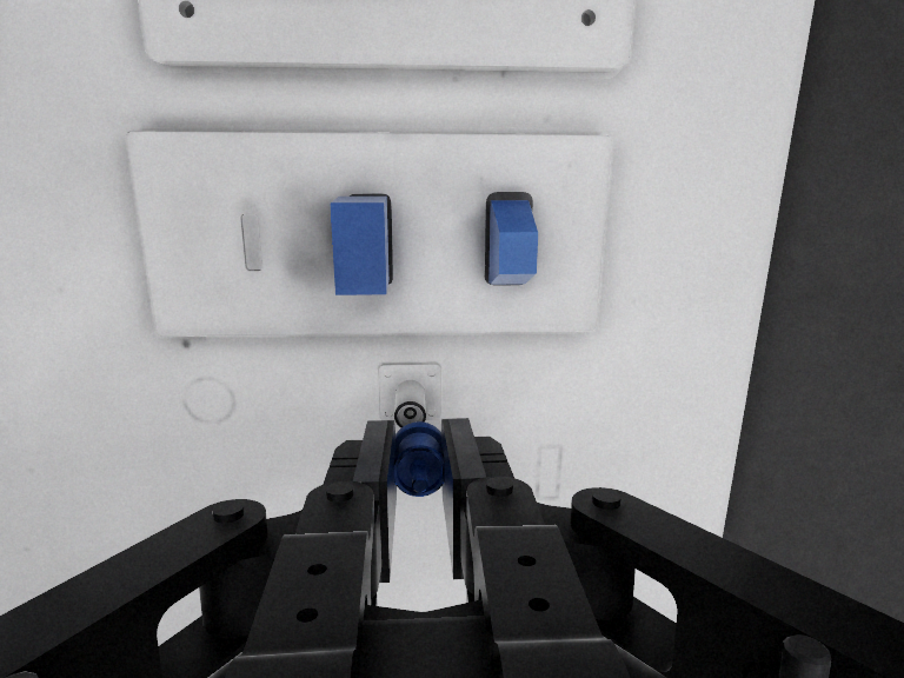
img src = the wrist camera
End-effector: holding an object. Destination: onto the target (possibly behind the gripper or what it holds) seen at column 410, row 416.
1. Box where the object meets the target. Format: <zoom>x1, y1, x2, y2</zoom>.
<zoom>330, 350, 510, 530</zoom>
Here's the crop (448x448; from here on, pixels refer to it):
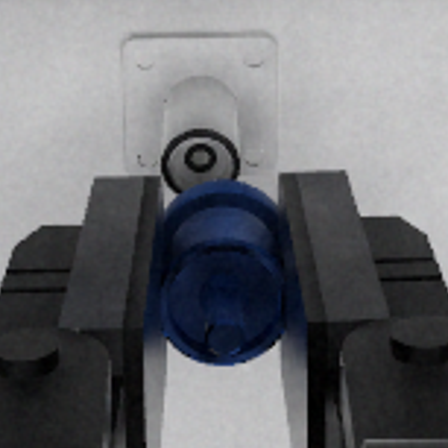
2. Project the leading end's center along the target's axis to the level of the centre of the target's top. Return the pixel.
(221, 227)
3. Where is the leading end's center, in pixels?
(222, 242)
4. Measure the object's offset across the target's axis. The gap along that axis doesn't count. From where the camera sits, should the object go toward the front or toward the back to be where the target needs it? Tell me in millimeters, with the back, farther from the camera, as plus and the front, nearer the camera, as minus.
-7 mm
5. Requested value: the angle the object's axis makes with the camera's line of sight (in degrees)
23 deg
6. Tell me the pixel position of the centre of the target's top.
(200, 167)
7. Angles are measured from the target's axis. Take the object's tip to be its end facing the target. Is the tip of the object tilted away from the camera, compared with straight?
Yes
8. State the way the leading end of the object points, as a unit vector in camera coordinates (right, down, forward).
[-0.06, -0.22, 0.97]
